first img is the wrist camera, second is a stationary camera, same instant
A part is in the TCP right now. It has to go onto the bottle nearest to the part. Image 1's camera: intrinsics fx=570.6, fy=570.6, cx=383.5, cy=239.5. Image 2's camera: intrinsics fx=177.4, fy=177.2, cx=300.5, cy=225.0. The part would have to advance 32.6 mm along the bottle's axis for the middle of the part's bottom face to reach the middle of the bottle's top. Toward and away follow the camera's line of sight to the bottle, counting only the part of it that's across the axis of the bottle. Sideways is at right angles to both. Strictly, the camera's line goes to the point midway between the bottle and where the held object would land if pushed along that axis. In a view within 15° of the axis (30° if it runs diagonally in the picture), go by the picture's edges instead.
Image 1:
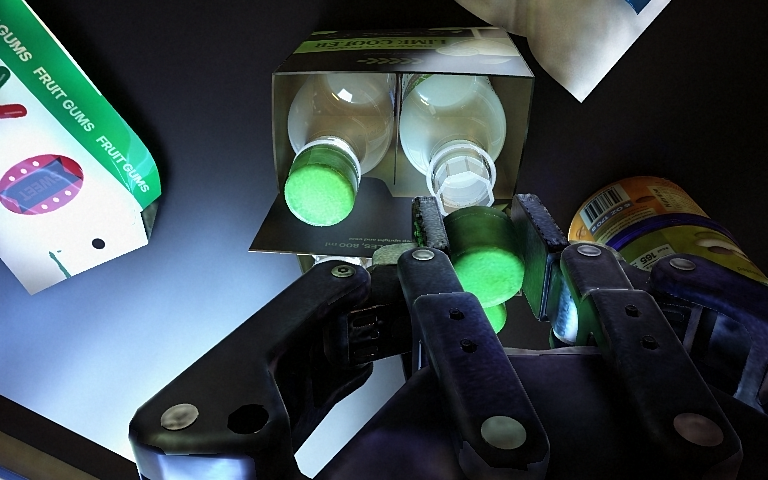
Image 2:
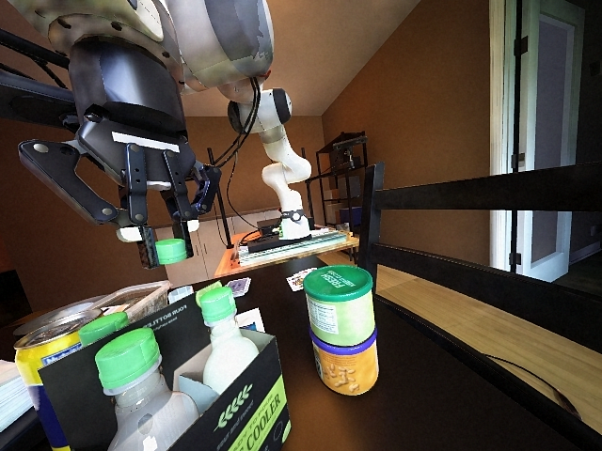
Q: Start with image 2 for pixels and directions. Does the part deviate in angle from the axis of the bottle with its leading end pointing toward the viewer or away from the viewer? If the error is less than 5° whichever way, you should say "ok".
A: Away
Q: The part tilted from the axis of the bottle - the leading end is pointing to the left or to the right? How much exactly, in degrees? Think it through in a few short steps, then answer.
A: Leading end at (171, 259)
10 mm back along its center line: (169, 249)
If it were straight, that would be at (168, 249)
The difference has a component of 1.4 px to the right
At about 1.31 px/mm, that's 1.4 / 1.31 = 1.1 mm
Its back end leans asin(1.1 / 10) = 6° that way, so its leading end points to the left
=> 6° left
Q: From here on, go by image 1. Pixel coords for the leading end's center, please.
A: (473, 239)
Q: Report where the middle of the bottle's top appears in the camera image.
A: (464, 197)
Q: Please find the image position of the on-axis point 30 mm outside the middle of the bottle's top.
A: (472, 241)
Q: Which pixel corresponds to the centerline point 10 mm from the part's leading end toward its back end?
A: (478, 261)
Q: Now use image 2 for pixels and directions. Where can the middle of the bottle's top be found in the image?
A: (180, 290)
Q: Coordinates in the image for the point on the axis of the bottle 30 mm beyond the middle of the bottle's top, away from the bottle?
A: (172, 261)
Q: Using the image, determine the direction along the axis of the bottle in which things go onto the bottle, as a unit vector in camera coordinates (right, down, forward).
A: [0.15, 0.98, 0.14]
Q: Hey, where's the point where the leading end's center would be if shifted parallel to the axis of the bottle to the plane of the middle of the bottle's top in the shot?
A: (179, 290)
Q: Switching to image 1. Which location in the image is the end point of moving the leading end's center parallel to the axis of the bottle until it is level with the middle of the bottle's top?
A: (464, 192)
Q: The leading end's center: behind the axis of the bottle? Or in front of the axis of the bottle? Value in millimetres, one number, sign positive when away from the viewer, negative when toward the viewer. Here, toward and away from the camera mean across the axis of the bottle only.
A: -2.1
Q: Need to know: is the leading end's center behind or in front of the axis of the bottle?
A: In front
